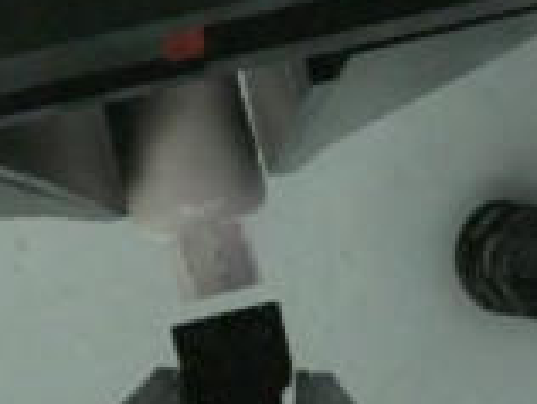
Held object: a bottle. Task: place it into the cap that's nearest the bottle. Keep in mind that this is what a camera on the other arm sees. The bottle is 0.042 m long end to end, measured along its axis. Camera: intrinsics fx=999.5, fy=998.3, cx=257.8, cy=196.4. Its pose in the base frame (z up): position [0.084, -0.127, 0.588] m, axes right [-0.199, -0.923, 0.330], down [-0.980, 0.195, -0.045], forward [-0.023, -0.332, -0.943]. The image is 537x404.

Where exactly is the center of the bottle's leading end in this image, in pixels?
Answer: [222, 294]
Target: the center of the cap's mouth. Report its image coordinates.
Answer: [224, 313]
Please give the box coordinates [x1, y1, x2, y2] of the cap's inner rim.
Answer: [178, 302, 269, 324]
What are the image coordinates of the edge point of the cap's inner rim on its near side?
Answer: [224, 314]
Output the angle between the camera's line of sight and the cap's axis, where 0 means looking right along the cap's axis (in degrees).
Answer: 88.9
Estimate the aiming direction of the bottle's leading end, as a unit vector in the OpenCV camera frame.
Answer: [0.25, 0.96, -0.09]
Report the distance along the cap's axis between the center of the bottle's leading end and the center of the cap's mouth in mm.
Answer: 3 mm
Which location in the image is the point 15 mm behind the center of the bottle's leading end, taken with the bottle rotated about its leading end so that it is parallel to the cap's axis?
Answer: [198, 191]
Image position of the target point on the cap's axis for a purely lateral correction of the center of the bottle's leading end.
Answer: [219, 294]
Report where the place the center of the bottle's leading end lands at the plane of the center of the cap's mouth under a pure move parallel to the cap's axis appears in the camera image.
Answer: [227, 312]
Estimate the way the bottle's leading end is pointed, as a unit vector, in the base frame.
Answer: [-0.99, -0.02, 0.12]
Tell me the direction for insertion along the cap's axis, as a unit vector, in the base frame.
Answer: [-0.99, 0.00, 0.11]
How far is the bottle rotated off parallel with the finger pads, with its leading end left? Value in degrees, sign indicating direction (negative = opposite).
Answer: -1.1
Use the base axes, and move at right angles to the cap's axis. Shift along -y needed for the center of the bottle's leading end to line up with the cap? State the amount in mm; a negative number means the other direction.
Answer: 0
